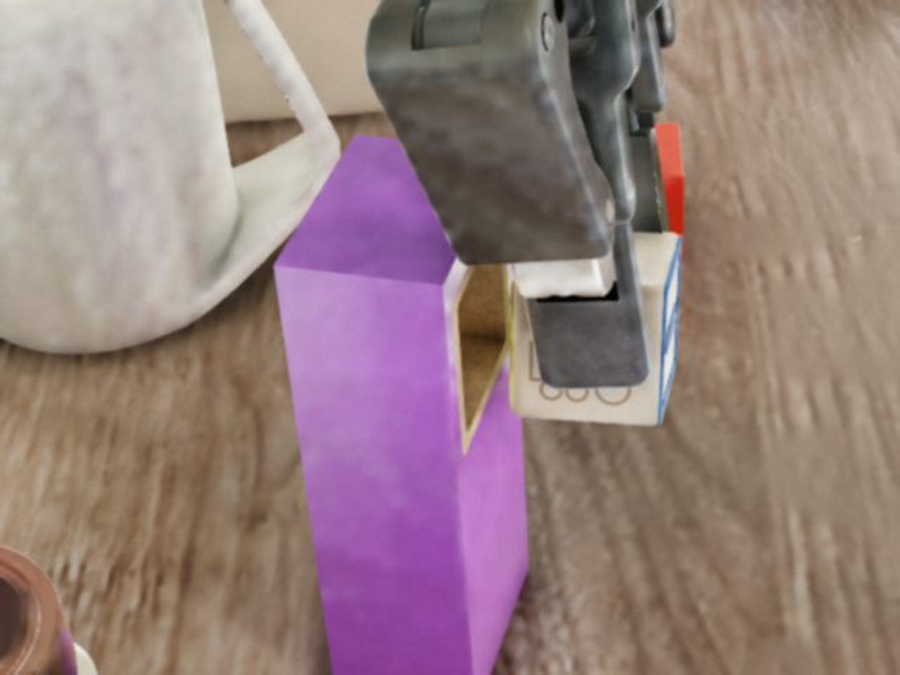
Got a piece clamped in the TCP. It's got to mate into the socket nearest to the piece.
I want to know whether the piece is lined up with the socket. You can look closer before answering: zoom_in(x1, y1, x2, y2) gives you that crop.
zoom_in(400, 80, 750, 430)
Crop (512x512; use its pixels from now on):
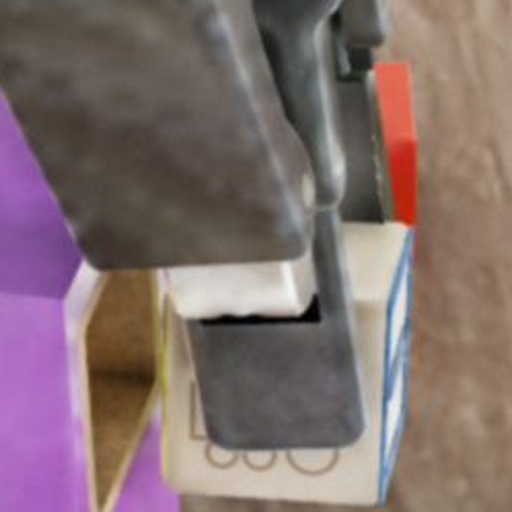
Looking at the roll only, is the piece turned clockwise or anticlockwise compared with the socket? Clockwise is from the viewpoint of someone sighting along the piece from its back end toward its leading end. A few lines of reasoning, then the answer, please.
Across its leading end, its midline runs from (178, 450) to (181, 247)
Matched to the socket, that would run from (183, 436) to (176, 260)
So it's rolled about 14° clockwise
Final answer: Clockwise
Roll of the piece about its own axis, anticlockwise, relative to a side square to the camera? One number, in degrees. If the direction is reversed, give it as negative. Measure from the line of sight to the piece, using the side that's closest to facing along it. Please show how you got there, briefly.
Across its leading end, its midline runs from (178, 450) to (181, 247)
Square to the camera, that would run from (171, 459) to (188, 241)
So it's rolled about 23° anticlockwise
Final answer: 23
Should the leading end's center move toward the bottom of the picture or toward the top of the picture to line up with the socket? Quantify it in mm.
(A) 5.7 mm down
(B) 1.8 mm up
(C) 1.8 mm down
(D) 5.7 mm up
C
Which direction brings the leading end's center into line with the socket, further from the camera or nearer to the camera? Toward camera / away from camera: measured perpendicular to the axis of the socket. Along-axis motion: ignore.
Nearer
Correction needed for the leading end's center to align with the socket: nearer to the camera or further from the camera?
Nearer
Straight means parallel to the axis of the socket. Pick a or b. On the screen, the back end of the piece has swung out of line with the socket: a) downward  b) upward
b
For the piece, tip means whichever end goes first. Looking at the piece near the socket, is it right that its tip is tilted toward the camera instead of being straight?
Yes
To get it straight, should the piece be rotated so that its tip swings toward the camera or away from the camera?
Away from the camera
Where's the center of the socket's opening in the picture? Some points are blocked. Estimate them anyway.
(122, 356)
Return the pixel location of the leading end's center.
(179, 350)
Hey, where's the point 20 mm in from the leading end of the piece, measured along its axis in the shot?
(322, 361)
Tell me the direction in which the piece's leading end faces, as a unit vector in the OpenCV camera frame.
[-0.98, -0.08, 0.20]
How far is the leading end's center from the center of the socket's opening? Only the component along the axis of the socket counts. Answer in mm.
3.5 mm
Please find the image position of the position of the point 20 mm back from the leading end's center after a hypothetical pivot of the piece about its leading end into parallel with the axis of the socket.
(320, 367)
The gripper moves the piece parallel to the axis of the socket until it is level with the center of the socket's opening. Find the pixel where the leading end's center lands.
(155, 347)
